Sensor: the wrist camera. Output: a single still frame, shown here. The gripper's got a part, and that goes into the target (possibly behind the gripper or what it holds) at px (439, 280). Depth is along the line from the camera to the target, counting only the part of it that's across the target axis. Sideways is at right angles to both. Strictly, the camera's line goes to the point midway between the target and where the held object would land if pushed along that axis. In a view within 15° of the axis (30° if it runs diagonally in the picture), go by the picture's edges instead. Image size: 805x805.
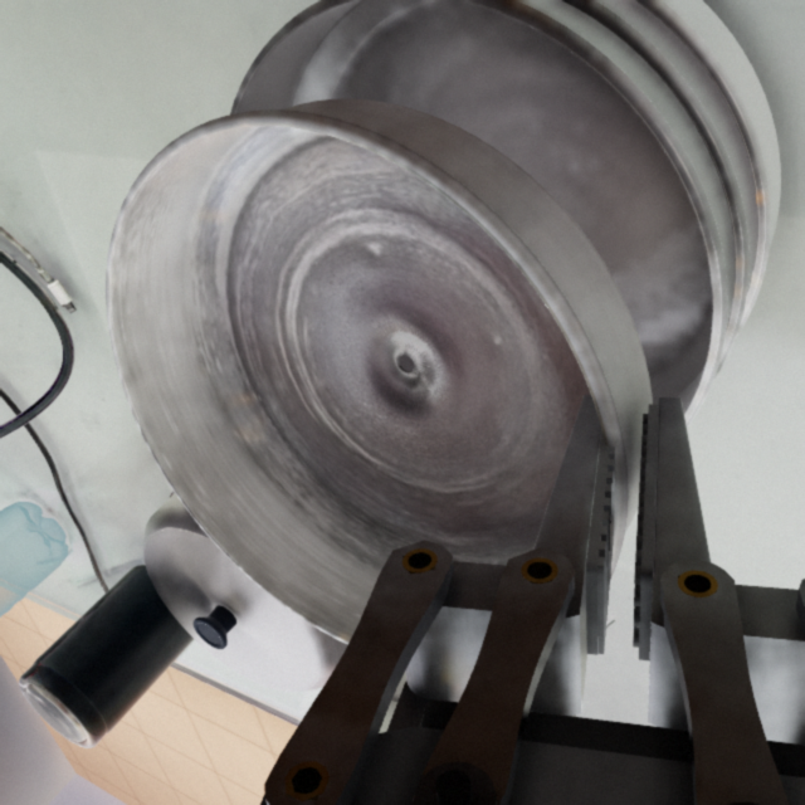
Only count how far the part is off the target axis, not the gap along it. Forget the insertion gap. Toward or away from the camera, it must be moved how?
Toward the camera
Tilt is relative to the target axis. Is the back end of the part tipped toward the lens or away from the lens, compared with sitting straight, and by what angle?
Toward the lens, 4°
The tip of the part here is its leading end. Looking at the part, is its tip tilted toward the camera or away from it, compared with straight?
away
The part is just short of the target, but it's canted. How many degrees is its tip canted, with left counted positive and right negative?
-5°
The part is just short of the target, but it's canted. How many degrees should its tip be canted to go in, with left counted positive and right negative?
+5°
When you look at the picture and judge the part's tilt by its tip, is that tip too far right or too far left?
The tip is too far right.
